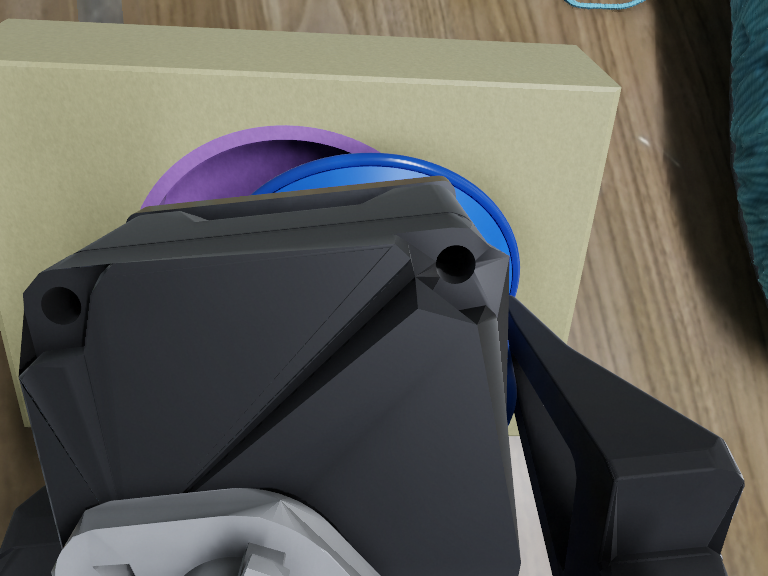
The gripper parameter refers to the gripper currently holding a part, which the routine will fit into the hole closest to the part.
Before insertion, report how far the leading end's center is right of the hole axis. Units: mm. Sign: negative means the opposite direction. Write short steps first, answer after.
Leading end at [366, 282], hole at [292, 280]
Gap along the axis ≈ 10.1 mm
Pushed straight in, it lands at [366, 264]
Its miss has a component of 72.3 px right
Scale that way ≈ 3.55 px/mm
Offset = 72.3 / 3.55 = 20.4 mm
Answer: 20.4
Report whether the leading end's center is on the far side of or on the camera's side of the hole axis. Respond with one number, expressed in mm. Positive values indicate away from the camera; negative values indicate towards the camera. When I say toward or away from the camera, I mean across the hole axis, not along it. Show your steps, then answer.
Leading end at [366, 282], hole at [292, 280]
Gap along the axis ≈ 10.1 mm
Pushed straight in, it lands at [366, 264]
Its miss has a component of 21.0 px towards the camera
Scale that way ≈ 3.08 px/mm
Offset = 21.0 / 3.08 = 6.8 mm
Answer: -6.8
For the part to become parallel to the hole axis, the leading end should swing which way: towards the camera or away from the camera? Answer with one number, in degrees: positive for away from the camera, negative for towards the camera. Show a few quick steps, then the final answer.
Leading end at [366, 282]
10 mm back along its center line: [368, 307]
If it were straight, that would be at [367, 301]
The difference has a component of 6.1 px away from the camera
At about 3.28 px/mm, that's 6.1 / 3.28 = 1.9 mm
Its rear end leans asin(1.9 / 10) = 11° that way, so its leading end points towards the camera
Answer: 11
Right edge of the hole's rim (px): [438, 289]
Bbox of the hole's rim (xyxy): [144, 139, 439, 395]
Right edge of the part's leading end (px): [515, 287]
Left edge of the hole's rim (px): [143, 270]
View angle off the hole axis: 30 degrees
